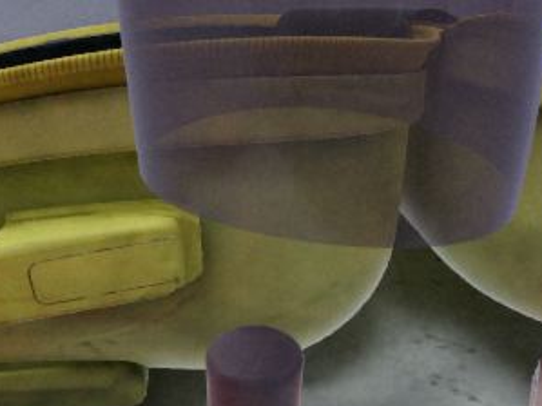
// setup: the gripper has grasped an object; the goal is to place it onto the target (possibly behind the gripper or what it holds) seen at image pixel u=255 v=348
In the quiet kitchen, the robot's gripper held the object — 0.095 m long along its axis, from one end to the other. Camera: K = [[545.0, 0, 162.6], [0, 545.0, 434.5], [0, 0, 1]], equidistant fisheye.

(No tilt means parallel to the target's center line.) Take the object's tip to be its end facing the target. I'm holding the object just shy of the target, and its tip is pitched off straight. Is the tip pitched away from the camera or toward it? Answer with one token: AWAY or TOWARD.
AWAY
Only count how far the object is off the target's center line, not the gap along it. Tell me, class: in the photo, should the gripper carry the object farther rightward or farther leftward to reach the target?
It should carry it farther leftward.
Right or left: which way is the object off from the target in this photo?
It's off to the right.
